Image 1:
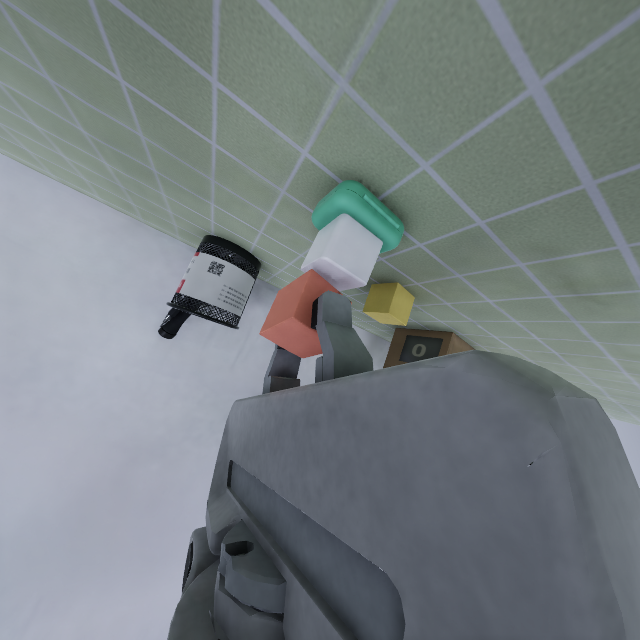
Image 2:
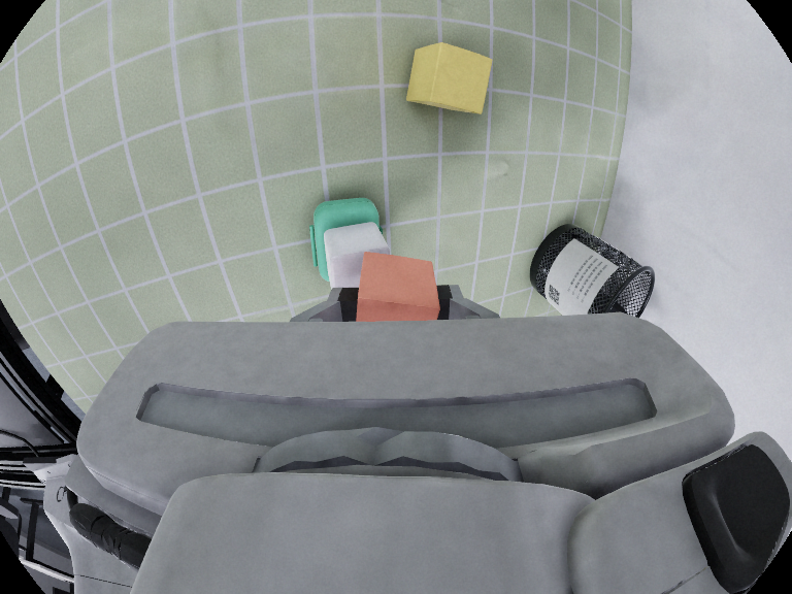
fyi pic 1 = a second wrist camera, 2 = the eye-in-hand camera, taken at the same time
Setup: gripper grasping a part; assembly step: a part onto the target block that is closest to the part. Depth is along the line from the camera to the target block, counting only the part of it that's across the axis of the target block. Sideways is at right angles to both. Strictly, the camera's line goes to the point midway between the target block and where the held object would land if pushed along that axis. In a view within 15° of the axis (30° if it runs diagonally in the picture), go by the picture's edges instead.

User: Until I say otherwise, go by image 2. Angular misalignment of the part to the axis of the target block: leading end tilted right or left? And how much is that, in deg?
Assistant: 21° right
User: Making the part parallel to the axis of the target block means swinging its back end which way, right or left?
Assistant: right
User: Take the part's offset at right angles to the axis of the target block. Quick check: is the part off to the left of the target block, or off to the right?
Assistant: It's off to the right.
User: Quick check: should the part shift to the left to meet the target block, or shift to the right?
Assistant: It should shift to the left.
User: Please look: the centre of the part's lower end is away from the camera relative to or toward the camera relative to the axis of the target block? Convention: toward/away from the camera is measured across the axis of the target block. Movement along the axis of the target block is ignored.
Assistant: away
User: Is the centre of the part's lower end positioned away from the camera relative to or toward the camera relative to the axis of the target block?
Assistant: away
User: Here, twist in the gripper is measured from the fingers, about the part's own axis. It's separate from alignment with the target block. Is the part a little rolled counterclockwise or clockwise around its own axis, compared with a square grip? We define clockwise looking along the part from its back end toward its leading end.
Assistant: clockwise
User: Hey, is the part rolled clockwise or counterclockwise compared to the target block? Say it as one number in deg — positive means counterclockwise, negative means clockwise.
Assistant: -8
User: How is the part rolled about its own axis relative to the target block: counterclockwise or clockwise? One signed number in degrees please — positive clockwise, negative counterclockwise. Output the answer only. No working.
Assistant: 8
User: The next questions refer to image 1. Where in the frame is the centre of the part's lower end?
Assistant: (314, 296)
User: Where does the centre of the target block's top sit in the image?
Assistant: (331, 277)
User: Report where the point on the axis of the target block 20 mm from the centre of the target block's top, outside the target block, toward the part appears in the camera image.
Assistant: (320, 308)
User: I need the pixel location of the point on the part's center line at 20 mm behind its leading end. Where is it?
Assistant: (306, 321)
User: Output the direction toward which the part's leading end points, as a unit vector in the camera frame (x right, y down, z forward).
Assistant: [0.23, -0.83, 0.52]
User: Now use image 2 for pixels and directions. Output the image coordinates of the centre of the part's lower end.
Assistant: (393, 283)
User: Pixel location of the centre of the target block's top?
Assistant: (361, 277)
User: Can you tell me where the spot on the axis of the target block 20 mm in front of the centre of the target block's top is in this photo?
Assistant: (372, 298)
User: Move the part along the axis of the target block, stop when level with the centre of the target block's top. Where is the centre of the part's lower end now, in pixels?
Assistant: (387, 272)
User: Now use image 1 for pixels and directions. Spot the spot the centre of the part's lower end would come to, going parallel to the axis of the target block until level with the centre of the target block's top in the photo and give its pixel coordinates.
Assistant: (320, 281)
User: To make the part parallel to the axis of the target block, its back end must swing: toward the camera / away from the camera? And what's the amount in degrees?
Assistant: 21° away
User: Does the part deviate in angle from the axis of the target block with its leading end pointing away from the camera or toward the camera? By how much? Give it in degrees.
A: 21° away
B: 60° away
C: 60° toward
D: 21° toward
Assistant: A
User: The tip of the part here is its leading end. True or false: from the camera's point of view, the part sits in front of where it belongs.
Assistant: False
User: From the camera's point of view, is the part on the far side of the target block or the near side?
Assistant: The far side
